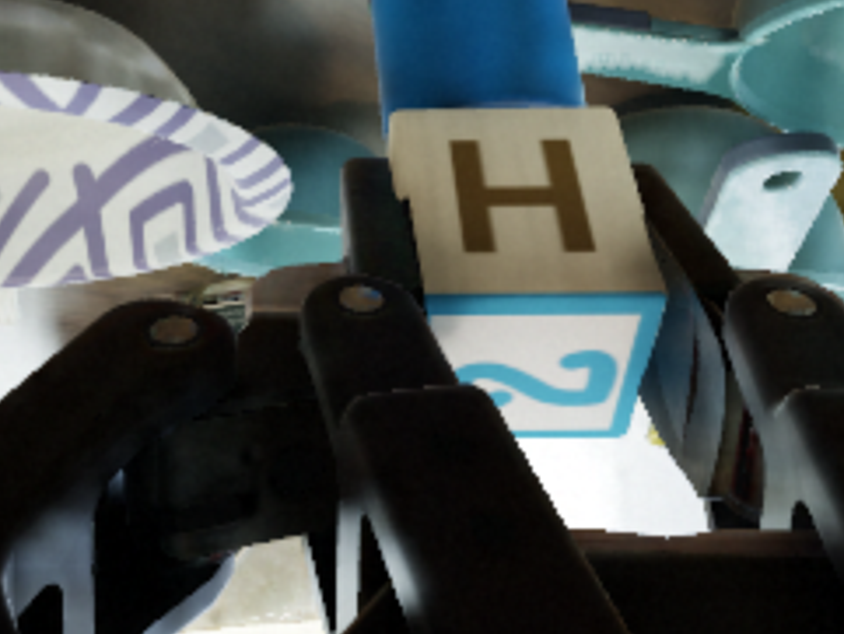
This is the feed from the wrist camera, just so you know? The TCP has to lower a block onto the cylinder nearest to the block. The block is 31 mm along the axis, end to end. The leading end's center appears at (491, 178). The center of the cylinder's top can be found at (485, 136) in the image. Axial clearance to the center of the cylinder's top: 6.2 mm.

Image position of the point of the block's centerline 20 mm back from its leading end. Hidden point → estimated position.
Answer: (511, 298)

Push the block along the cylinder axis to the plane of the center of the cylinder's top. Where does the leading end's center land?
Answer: (485, 136)

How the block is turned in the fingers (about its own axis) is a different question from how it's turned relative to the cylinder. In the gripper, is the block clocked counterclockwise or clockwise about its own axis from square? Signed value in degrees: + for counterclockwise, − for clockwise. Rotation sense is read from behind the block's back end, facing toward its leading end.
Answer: 2

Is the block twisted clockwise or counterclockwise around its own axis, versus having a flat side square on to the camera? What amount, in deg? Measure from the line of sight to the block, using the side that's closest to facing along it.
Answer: 11° clockwise

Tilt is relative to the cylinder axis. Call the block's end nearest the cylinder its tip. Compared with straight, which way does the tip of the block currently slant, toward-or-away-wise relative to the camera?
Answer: Away from the camera

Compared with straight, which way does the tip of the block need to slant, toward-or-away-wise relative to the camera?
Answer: Toward the camera

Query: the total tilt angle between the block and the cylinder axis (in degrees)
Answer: 23
